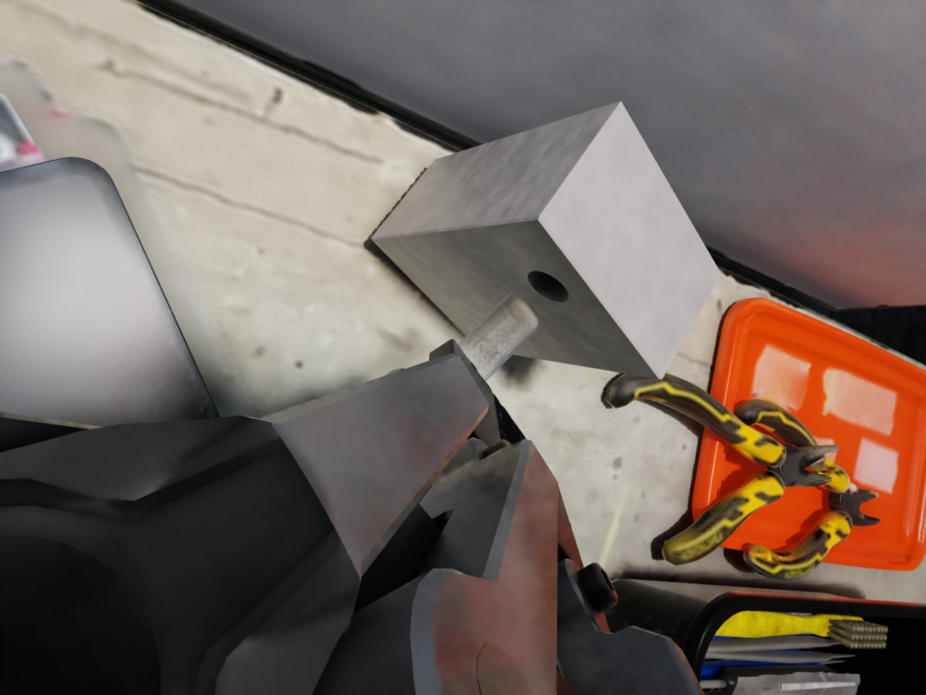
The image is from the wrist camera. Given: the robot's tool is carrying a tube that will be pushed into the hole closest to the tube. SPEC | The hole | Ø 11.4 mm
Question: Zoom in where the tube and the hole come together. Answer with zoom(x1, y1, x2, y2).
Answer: zoom(440, 200, 630, 390)
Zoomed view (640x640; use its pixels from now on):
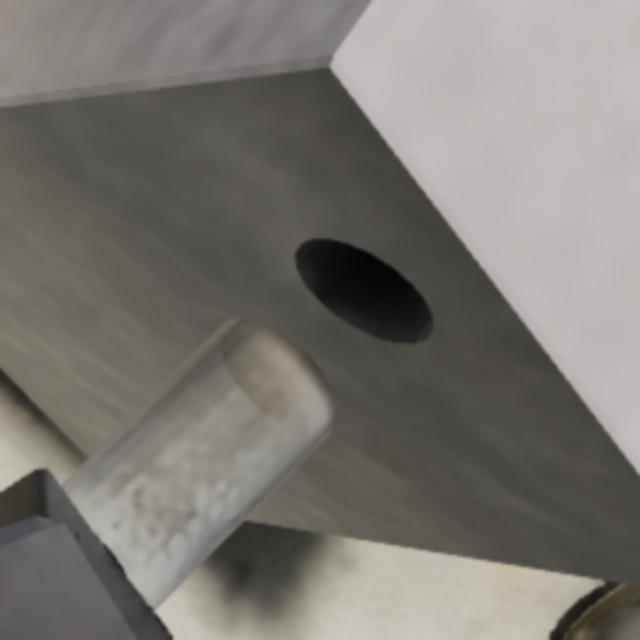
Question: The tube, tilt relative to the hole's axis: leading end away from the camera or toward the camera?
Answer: Away
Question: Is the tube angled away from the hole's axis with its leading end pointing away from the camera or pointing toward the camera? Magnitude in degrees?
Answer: Away, 6°
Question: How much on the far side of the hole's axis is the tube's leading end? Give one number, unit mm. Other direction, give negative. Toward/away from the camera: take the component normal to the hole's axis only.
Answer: -0.4
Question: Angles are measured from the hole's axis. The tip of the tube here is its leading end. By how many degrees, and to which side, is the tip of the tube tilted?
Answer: 10° to the right
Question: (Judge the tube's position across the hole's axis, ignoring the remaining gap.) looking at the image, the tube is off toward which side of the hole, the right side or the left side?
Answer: the left side
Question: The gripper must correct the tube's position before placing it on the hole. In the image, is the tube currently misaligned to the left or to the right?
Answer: To the left
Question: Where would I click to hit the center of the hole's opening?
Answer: (363, 292)
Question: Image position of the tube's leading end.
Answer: (278, 377)
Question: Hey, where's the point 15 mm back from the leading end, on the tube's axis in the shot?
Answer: (140, 515)
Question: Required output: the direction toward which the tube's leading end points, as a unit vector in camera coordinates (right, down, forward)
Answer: [0.66, -0.65, 0.38]
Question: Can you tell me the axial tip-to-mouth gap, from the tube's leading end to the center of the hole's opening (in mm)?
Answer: 9.4 mm
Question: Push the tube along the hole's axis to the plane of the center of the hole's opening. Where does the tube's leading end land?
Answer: (345, 277)
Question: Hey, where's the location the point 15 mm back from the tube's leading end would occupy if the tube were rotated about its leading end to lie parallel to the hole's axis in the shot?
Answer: (164, 545)
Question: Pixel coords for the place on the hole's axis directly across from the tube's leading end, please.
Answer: (296, 392)
